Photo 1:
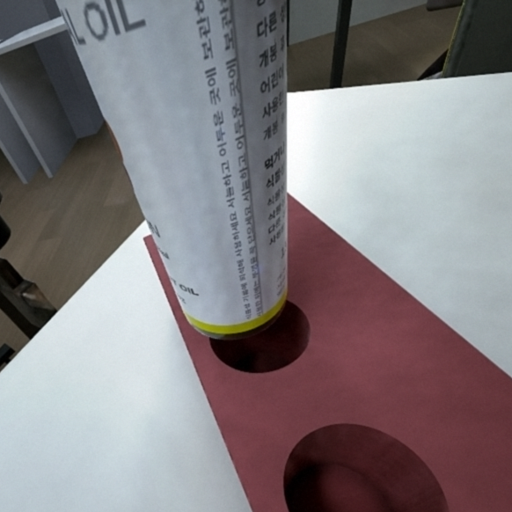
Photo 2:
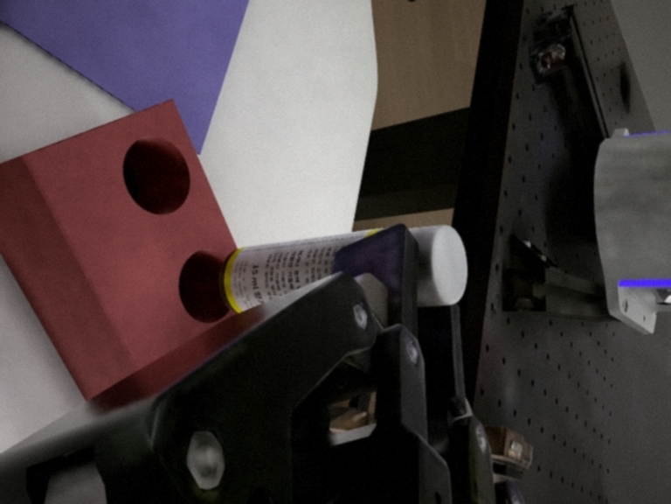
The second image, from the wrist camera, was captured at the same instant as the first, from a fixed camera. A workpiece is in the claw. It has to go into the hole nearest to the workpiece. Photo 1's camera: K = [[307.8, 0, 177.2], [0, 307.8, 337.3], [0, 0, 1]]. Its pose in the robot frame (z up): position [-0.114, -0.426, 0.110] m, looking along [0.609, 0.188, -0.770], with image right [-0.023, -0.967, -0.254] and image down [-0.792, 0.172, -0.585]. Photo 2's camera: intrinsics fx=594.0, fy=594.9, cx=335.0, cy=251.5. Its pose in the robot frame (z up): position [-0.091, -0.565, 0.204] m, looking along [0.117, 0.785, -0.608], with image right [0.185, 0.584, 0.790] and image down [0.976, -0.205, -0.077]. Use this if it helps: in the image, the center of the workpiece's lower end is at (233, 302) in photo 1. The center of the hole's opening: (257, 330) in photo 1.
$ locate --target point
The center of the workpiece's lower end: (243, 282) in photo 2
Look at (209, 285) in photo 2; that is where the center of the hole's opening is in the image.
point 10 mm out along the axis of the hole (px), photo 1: (255, 305)
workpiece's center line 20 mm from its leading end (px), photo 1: (220, 230)
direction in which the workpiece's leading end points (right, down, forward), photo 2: [-0.79, 0.08, 0.60]
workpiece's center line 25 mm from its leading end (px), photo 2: (298, 278)

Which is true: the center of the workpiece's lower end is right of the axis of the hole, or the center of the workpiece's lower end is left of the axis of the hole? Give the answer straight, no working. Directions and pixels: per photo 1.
left
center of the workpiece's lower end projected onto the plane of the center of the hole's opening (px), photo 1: (238, 332)
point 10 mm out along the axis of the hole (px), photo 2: (228, 284)
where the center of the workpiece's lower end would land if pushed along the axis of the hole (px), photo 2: (219, 283)

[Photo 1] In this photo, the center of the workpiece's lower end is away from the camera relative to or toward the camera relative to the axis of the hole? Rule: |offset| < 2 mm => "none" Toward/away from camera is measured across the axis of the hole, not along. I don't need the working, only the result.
none

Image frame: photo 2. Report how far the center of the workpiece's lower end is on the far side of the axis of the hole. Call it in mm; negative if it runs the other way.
4.9

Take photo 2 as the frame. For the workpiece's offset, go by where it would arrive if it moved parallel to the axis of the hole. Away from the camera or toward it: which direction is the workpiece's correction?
Toward the camera.
